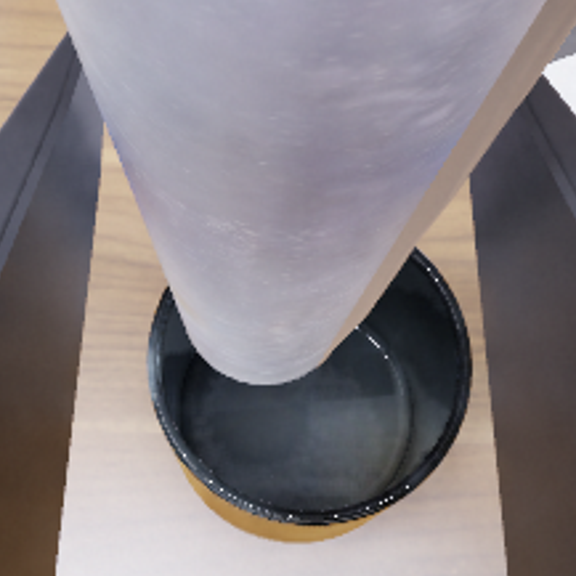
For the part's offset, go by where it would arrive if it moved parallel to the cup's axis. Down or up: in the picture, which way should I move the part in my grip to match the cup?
down
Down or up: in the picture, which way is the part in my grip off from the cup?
up
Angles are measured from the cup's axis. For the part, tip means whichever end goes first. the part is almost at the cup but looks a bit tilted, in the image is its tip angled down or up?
its tip is angled up.
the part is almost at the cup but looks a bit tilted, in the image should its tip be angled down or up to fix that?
its tip should be angled down.
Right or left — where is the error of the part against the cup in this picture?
Left
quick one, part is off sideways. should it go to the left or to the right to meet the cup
to the right
